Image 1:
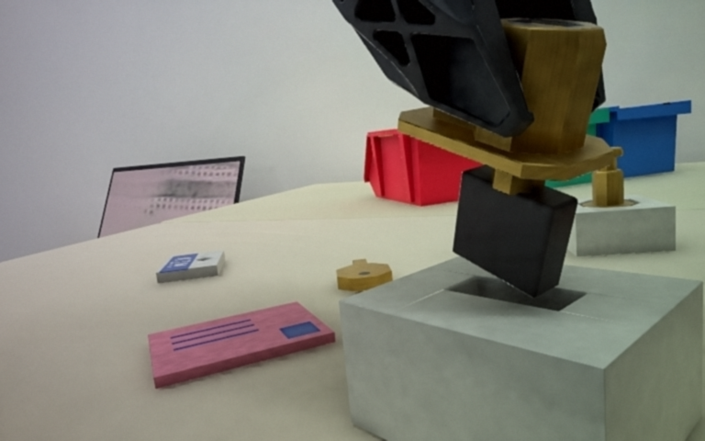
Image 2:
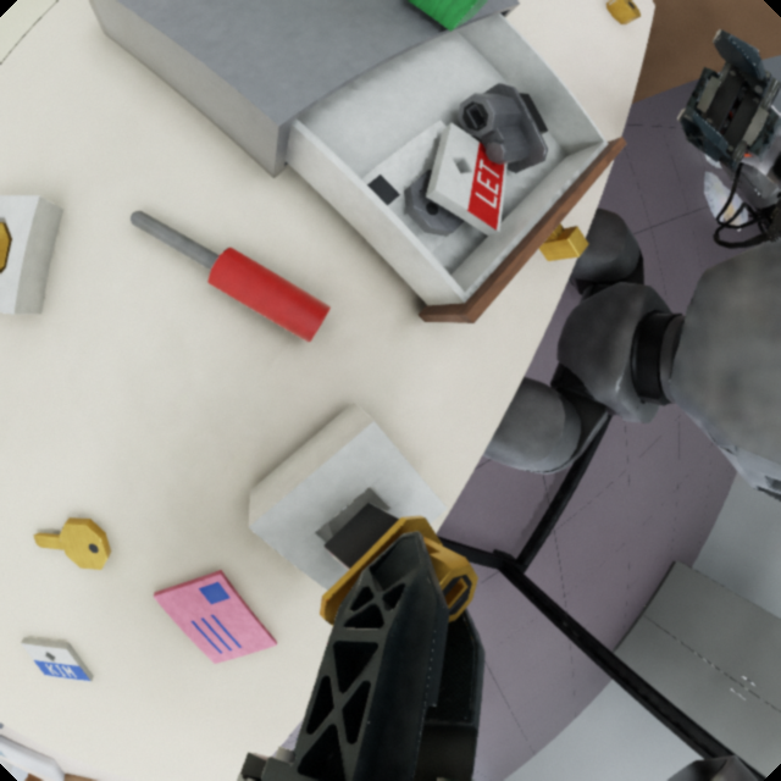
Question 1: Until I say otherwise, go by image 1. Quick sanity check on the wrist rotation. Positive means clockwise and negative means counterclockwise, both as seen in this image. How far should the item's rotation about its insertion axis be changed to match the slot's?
-7°
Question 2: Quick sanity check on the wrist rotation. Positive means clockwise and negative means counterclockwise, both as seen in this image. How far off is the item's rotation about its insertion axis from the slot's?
7°
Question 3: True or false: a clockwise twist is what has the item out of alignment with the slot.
True
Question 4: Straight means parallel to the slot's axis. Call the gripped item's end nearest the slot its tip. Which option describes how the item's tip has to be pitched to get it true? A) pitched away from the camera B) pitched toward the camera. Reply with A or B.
B
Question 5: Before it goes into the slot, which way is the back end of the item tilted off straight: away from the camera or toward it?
The back end is tilted 16° toward the camera.
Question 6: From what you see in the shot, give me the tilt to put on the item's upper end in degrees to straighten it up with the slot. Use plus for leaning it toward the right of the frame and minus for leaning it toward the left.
-11°
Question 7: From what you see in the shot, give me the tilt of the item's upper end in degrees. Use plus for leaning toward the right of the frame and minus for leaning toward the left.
11°
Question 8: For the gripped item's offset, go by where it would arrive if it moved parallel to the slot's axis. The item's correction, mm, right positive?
2.1 mm
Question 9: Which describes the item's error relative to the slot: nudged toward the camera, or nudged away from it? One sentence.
It's nudged away from the camera.
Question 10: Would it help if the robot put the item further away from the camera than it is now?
No
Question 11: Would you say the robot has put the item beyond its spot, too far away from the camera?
Yes
